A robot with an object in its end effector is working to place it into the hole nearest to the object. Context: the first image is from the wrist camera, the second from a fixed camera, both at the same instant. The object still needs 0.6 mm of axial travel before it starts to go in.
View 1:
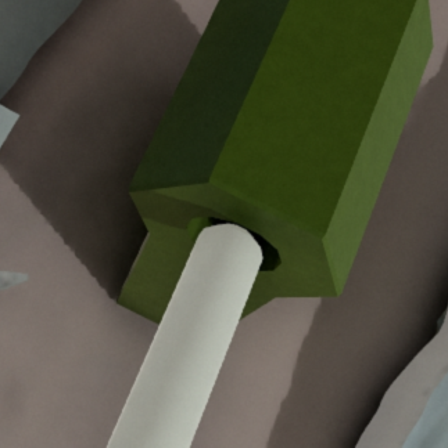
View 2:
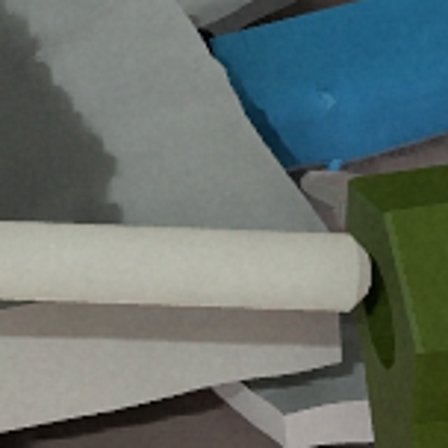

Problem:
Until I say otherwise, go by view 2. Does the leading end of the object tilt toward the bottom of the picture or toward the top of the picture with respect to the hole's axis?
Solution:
Down
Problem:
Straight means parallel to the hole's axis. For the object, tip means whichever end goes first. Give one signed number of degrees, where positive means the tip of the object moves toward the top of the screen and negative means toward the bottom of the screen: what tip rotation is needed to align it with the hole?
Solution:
10.2
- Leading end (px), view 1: (235, 236)
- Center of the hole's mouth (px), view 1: (233, 244)
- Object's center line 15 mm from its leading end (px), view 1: (185, 355)
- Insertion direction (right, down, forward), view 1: [0.40, -0.81, 0.43]
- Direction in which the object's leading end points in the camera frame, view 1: [0.37, -0.72, 0.59]
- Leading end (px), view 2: (365, 273)
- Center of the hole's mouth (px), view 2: (377, 310)
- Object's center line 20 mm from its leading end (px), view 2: (150, 265)
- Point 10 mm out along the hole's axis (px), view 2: (271, 326)
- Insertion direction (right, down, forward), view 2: [0.99, -0.13, 0.07]
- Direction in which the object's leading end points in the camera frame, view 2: [1.00, 0.05, 0.07]
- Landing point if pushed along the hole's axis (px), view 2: (371, 272)
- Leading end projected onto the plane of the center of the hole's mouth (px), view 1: (237, 231)
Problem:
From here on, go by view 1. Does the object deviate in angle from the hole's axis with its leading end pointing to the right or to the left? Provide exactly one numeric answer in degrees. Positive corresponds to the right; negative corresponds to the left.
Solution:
-0.6
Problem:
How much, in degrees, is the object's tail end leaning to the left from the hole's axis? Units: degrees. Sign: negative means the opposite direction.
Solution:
-0.6
